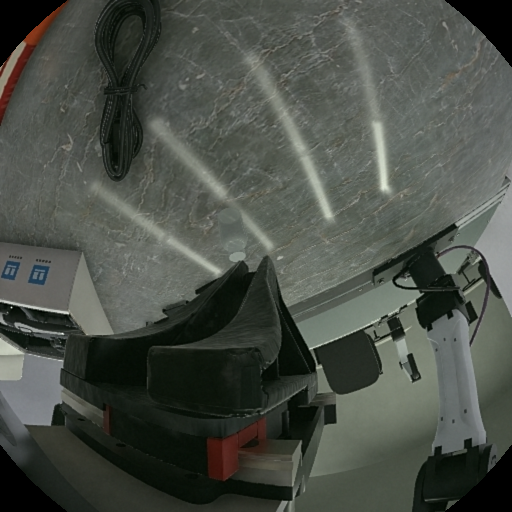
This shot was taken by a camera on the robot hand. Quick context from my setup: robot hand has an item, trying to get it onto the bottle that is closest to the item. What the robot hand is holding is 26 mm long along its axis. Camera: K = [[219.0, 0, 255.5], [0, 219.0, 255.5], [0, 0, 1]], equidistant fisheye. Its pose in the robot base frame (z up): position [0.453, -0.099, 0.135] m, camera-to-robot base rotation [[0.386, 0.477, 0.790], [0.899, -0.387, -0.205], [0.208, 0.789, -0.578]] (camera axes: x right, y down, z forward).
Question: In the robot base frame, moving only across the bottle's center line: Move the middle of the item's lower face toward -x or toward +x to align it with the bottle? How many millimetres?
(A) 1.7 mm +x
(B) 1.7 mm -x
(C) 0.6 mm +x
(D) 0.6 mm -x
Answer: B
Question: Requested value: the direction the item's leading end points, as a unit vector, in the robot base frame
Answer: [-0.07, 0.20, -0.98]
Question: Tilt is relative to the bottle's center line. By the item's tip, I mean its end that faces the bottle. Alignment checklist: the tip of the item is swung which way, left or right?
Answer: right
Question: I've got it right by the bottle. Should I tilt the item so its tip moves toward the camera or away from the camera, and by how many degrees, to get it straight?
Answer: Tip away from the camera, 7°
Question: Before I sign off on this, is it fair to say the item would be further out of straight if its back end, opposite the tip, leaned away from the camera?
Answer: Yes
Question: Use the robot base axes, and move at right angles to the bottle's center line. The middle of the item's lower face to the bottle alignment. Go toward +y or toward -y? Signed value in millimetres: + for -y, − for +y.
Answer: 8.7
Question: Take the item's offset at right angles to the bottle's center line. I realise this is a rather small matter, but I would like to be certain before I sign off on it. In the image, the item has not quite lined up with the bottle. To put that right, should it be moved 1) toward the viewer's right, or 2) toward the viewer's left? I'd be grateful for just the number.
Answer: 2
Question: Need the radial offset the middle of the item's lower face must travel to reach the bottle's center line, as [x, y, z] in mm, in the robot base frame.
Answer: [-1.7, -8.7, 0.0]
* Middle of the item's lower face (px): [254, 276]
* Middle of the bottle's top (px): [237, 257]
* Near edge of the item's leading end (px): [253, 271]
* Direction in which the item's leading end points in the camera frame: [-0.05, -0.88, 0.47]
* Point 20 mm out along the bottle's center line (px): [242, 281]
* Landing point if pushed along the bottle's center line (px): [249, 253]
